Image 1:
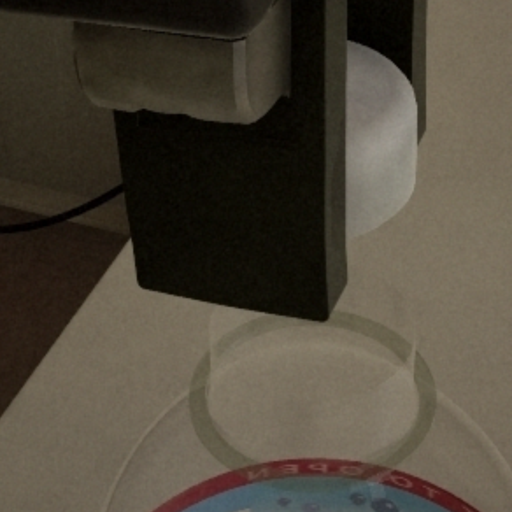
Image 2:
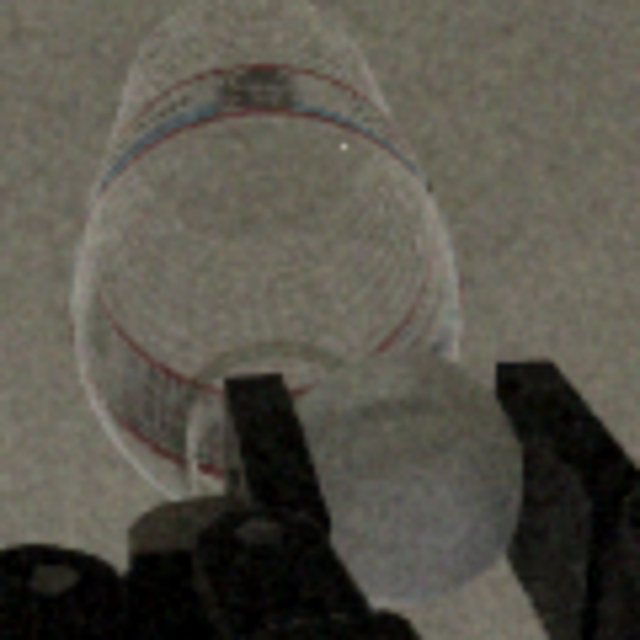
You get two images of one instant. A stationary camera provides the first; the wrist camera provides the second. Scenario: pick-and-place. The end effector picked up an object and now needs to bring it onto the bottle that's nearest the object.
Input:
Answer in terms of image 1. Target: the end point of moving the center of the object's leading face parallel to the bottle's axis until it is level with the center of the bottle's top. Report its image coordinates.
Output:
[288, 240]
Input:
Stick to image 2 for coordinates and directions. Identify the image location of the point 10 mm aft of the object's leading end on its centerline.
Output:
[409, 501]
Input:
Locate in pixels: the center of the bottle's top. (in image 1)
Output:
[312, 326]
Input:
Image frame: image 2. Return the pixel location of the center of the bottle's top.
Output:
[279, 476]
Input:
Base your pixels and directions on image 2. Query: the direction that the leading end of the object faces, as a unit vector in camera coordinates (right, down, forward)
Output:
[-0.02, -0.41, 0.91]
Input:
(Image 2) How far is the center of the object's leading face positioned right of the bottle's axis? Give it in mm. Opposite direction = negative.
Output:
+14
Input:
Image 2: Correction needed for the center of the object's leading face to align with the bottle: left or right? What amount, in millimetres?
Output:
Left, 14 mm
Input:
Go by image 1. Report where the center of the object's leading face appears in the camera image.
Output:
[288, 175]
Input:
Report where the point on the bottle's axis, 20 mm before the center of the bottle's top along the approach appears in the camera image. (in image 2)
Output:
[286, 562]
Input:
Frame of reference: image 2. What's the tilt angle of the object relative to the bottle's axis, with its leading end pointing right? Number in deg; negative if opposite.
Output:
-5
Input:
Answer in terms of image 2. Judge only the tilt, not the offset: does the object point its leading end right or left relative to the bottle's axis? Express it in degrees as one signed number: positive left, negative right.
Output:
+5
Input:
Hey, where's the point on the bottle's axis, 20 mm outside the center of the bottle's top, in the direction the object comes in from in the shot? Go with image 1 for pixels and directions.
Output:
[312, 179]
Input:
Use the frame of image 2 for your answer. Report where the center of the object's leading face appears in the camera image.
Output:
[392, 459]
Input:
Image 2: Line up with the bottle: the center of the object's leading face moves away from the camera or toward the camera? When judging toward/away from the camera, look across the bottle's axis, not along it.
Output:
Away
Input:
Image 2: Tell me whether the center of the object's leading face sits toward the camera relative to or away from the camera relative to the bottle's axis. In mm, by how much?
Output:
Toward, 5 mm
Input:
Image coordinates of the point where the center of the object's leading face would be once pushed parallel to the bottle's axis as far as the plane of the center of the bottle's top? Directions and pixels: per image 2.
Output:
[384, 423]
